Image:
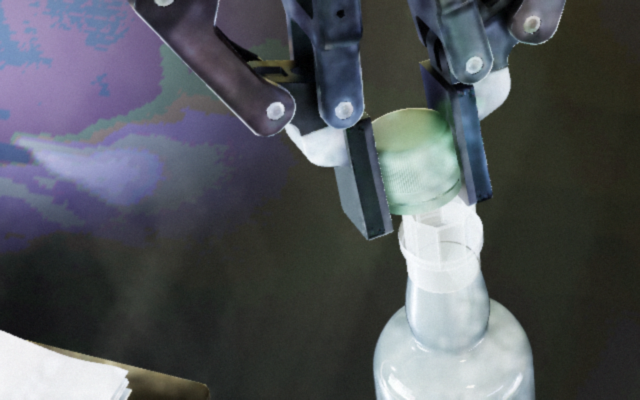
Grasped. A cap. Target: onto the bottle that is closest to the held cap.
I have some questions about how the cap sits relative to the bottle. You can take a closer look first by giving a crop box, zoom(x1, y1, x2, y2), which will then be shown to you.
zoom(330, 80, 540, 290)
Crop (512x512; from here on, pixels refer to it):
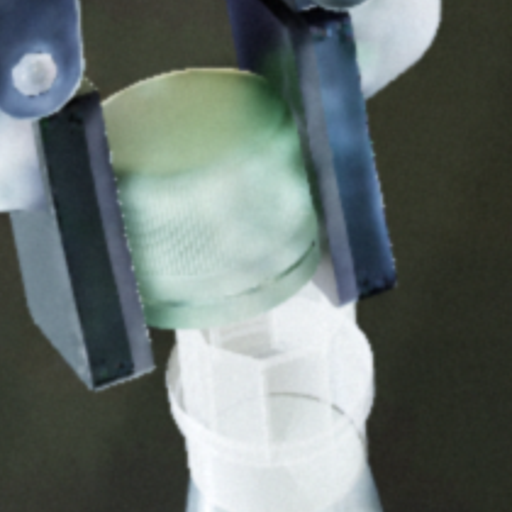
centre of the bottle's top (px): (263, 305)
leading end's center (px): (213, 270)
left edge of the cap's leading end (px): (106, 289)
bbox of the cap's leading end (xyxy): [106, 211, 321, 331]
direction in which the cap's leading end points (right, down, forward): [0.20, 0.83, 0.51]
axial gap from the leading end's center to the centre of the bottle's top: 9.7 mm
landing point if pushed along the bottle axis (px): (219, 330)
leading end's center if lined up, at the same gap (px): (258, 245)
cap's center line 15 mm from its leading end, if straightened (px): (204, 176)
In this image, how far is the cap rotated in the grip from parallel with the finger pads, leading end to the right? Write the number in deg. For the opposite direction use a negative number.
1
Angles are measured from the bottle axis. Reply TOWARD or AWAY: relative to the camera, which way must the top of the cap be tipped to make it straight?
TOWARD
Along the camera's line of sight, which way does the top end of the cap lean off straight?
Away from the camera
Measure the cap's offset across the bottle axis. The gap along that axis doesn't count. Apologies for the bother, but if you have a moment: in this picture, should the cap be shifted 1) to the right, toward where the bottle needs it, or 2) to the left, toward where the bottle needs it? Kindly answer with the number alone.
1
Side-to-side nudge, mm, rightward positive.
5.3 mm
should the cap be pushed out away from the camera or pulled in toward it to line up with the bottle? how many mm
pushed out away from the camera, 3.4 mm
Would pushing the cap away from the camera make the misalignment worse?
No
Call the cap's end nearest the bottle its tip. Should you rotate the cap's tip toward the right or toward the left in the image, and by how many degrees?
Toward the left, 5°
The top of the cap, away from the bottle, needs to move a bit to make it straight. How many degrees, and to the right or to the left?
5° to the right
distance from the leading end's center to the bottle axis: 6.3 mm
